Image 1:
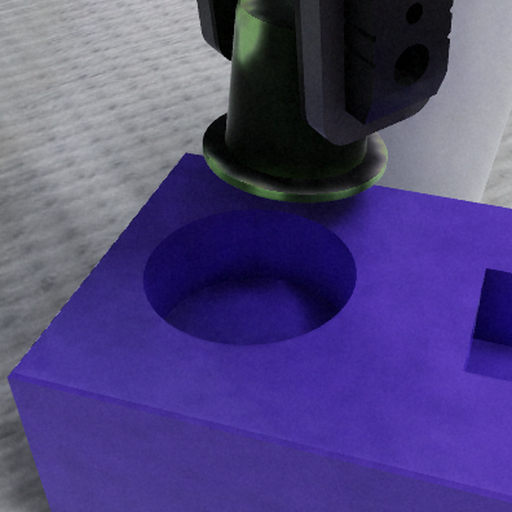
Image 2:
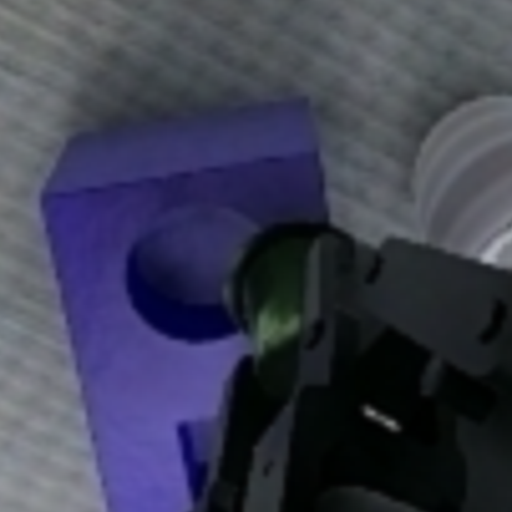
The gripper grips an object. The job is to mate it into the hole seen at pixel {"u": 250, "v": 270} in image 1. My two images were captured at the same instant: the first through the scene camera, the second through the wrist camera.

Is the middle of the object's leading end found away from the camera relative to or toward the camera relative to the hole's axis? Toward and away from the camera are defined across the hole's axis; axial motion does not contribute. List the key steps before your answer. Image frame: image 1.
Image 1: leading end at (295, 153), hole at (250, 270)
Image 2: leading end at (297, 282), hole at (200, 274)
Let g be the gap along the axis, d the offset away from image 1's camera, and s the offset to the right in image 1
s ≈ 8.5 mm
In image 1 it looks 21.5 mm out along the axis: 0.77 g + 0.63 d - 0.02 s = 21.5
In image 2 it looks 0.6 mm out along the axis: 0.49 g - 0.49 d + 0.72 s = 0.6
Solving: g = 10.4 mm, d = 21.7 mm
=> Away

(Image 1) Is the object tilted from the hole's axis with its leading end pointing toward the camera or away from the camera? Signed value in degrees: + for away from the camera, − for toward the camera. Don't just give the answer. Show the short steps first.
Leading end at (295, 153)
10 mm back along its center line: (299, 104)
If it were straight, that would be at (294, 104)
The difference has a component of 0.7 px away from the camera
At about 2.7 px/mm, that's 0.7 / 2.7 = 0.3 mm
Its tail end leans asin(0.3 / 10) = 2° that way, so its leading end points toward the camera
=> -2

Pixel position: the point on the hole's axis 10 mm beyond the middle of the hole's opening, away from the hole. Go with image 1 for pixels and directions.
(248, 224)

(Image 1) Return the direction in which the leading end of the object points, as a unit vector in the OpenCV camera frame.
[-0.09, 0.78, 0.62]

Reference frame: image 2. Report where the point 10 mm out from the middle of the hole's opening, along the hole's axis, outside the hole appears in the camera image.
(198, 297)

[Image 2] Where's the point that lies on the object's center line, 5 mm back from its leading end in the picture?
(300, 295)

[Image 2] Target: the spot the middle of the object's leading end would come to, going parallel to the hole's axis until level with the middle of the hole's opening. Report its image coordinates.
(295, 260)

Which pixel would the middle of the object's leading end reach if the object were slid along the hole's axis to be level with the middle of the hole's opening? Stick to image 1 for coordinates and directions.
(295, 198)

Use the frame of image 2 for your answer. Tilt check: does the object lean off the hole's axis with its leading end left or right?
Left

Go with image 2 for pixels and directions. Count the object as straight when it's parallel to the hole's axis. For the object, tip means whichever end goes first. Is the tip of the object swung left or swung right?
It's swung left.
